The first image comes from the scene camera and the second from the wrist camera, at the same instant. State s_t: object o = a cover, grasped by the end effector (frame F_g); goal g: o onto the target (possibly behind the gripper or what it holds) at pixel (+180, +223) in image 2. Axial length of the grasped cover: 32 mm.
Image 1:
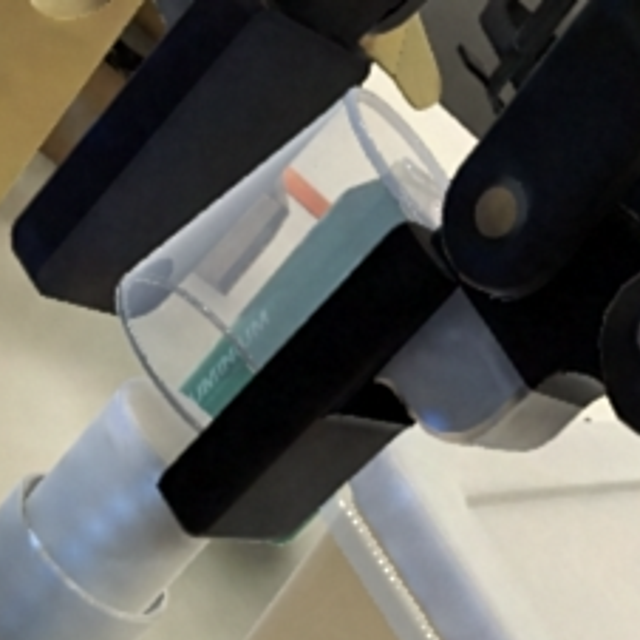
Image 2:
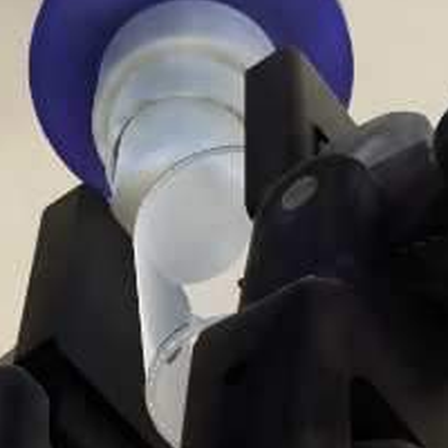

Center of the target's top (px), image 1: (189, 438)
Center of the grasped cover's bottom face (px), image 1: (205, 376)
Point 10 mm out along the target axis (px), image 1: (247, 372)
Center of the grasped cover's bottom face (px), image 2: (241, 239)
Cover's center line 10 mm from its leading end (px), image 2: (240, 283)
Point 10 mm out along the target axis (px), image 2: (178, 261)
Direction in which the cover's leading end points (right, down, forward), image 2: [0.03, -0.41, 0.91]
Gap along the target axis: 3.5 mm
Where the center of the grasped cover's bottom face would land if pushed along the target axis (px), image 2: (241, 226)
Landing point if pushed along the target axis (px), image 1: (186, 399)
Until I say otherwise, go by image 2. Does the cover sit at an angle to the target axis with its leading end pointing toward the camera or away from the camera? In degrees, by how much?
Toward, 4 deg
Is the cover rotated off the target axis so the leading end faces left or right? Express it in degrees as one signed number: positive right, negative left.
1
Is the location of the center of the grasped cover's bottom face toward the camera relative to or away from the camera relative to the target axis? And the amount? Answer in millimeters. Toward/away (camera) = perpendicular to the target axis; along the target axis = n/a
Away, 0.2 mm
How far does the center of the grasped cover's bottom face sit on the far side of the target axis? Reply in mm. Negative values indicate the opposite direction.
0.2
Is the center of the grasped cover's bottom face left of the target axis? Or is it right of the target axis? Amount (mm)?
Right, 7.4 mm
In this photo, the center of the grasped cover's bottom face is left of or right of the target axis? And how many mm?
Right, 7.4 mm
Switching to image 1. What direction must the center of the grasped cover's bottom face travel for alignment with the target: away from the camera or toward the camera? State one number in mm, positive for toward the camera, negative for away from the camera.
6.8
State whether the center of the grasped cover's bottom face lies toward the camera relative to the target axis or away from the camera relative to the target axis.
Away
